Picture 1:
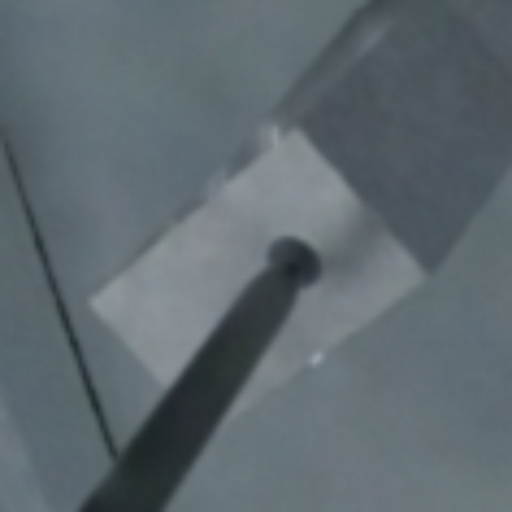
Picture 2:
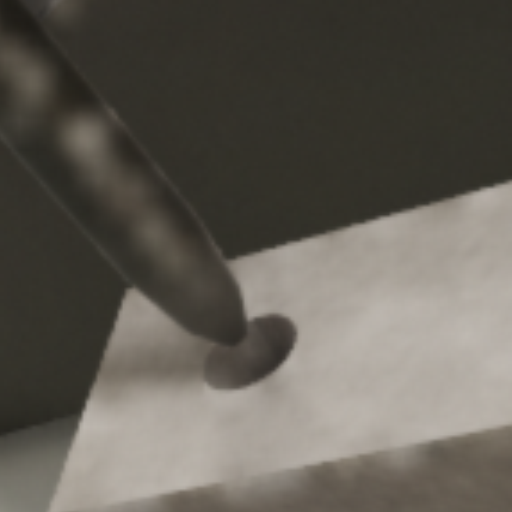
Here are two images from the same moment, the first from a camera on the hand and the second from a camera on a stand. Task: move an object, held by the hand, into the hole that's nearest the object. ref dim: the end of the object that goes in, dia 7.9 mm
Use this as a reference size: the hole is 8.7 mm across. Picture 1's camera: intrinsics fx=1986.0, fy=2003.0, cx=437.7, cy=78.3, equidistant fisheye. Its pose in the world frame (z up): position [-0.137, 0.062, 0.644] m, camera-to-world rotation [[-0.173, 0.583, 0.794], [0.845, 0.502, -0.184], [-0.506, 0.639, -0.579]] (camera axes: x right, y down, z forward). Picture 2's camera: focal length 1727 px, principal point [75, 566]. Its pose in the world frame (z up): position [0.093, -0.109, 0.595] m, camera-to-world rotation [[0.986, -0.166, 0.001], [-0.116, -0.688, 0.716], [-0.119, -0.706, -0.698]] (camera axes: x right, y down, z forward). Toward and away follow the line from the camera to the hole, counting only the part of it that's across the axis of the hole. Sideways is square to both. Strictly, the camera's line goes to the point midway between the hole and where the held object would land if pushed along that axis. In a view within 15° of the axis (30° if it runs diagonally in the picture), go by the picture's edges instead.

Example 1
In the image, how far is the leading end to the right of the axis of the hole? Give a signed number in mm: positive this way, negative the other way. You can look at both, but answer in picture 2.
0
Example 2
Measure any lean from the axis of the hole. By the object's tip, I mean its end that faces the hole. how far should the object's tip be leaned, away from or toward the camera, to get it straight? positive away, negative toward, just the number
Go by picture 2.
+6°
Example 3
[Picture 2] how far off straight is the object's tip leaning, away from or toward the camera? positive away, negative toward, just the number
-6°
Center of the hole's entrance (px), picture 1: [293, 263]
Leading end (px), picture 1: [290, 267]
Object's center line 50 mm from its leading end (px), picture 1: [177, 431]
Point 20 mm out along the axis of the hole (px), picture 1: [235, 331]
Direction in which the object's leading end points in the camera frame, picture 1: [0.21, -0.32, 0.92]
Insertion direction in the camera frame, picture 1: [0.34, -0.39, 0.86]
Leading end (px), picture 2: [239, 340]
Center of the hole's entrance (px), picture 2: [249, 352]
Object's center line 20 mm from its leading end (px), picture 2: [92, 165]
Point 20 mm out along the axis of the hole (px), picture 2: [133, 169]
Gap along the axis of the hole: 1 mm
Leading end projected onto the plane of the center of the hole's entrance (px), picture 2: [247, 352]
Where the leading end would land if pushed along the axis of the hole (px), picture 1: [294, 262]
